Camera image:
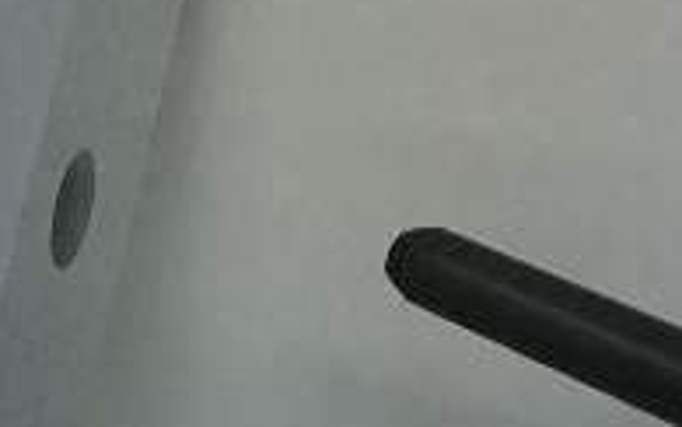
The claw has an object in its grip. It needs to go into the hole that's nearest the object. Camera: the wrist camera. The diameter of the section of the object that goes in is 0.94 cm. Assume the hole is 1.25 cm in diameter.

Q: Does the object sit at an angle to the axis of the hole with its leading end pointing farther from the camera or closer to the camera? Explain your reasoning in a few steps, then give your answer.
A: If it were straight, the object would be seen about 82° from end-on
It's seen about 76° from end-on
Its back end leans 82 - 76 = 6° closer to the camera, so its leading end points farther from the camera
Answer: farther
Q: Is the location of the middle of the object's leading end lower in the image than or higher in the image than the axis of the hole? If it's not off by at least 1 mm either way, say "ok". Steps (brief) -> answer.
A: Leading end at (390, 249), hole at (73, 209)
Gap along the axis ≈ 33.0 mm
Pushed straight in, it lands at (76, 193)
Its miss has a component of 15.9 px up in the image
Scale that way ≈ 9.86 px/mm
Offset = 15.9 / 9.86 = 1.6 mm
Answer: higher
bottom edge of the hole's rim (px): (60, 270)
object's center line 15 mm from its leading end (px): (523, 308)
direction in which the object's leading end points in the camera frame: [-0.91, -0.37, 0.18]
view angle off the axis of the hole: 73°
